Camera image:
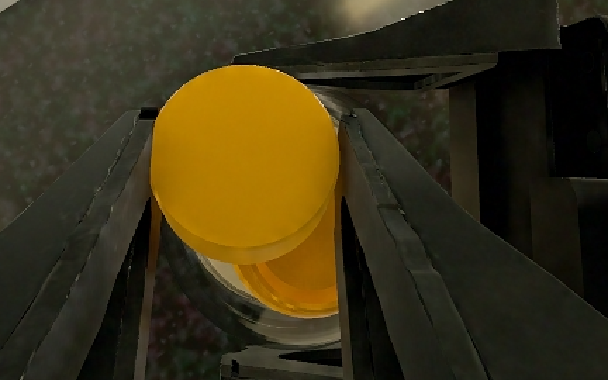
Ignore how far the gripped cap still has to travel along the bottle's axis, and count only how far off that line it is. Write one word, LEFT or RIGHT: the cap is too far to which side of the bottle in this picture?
LEFT
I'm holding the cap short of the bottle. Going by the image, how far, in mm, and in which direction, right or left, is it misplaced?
11.9 mm, left
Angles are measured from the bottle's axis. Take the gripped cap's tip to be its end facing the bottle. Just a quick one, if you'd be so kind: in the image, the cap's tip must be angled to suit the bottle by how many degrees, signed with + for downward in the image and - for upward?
-15°
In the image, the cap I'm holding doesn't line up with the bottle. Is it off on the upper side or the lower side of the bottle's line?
upper
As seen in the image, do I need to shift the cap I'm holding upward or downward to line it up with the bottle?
downward
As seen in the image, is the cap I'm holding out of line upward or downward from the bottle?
upward
